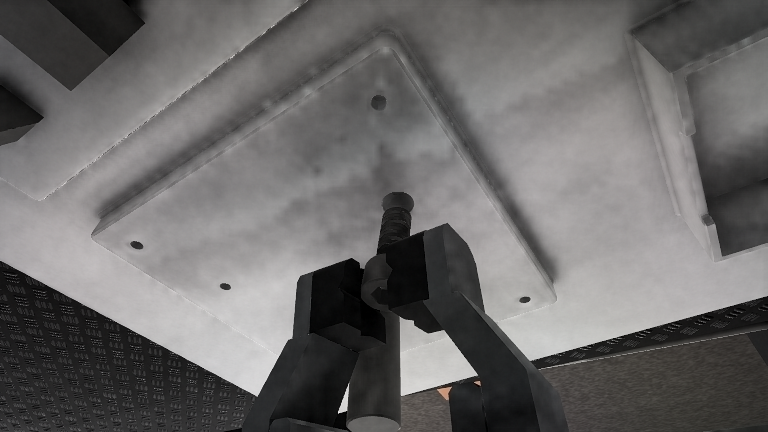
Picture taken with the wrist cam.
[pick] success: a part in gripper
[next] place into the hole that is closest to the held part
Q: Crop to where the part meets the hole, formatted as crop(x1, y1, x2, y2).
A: crop(320, 180, 470, 330)
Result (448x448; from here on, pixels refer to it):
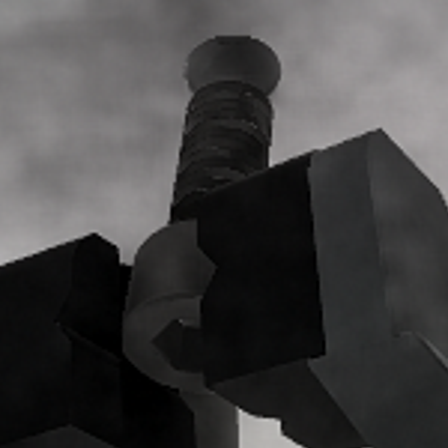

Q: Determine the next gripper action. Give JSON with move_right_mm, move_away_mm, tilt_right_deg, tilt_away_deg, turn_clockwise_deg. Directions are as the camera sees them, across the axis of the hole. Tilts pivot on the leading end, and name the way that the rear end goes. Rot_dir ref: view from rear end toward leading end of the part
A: {"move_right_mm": 0.2, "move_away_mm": -3.5, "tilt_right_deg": 5, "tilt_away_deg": 3, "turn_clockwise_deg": 0}

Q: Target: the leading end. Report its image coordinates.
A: (230, 110)

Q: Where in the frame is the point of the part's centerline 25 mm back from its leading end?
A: (204, 313)

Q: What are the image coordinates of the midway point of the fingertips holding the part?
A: (190, 225)

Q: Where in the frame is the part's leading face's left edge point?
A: (187, 108)

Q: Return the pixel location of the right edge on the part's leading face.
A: (274, 112)

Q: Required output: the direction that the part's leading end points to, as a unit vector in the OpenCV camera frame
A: [0.11, -0.65, 0.75]

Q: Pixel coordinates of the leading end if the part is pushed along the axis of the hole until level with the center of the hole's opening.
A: (230, 99)

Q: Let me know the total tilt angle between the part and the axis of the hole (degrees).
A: 6°
